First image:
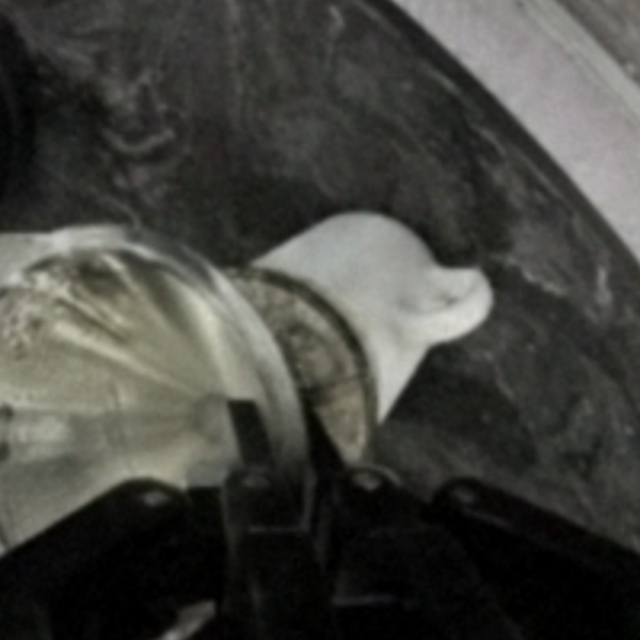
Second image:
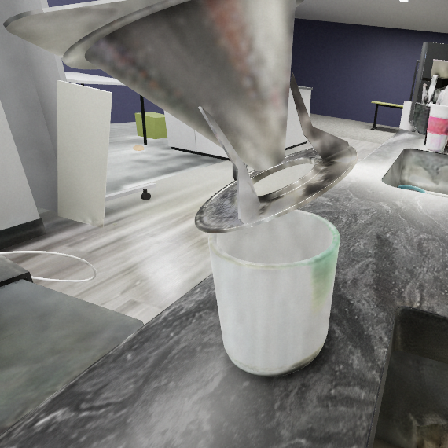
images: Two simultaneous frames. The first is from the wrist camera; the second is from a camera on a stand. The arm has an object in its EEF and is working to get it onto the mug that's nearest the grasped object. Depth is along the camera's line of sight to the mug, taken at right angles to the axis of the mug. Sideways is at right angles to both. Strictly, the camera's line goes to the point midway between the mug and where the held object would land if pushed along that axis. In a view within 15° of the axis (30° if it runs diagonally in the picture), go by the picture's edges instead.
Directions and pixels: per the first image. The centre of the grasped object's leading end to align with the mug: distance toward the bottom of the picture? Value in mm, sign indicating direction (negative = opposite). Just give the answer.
+1.3
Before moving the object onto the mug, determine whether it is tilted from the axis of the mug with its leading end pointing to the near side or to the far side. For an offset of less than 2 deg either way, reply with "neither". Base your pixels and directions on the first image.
far side
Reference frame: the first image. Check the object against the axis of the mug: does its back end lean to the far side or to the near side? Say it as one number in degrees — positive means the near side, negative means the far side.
+24
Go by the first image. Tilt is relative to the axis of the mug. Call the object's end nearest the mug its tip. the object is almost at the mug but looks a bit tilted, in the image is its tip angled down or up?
its tip is angled down.
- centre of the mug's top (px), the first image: (284, 371)
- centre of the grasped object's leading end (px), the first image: (232, 414)
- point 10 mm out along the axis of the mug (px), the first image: (271, 383)
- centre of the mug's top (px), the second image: (278, 231)
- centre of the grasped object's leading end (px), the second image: (279, 181)
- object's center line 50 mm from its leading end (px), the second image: (236, 97)
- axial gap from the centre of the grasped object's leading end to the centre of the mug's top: 34.3 mm
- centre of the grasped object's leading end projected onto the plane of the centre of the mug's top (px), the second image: (278, 232)
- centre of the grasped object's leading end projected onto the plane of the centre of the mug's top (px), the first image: (280, 369)
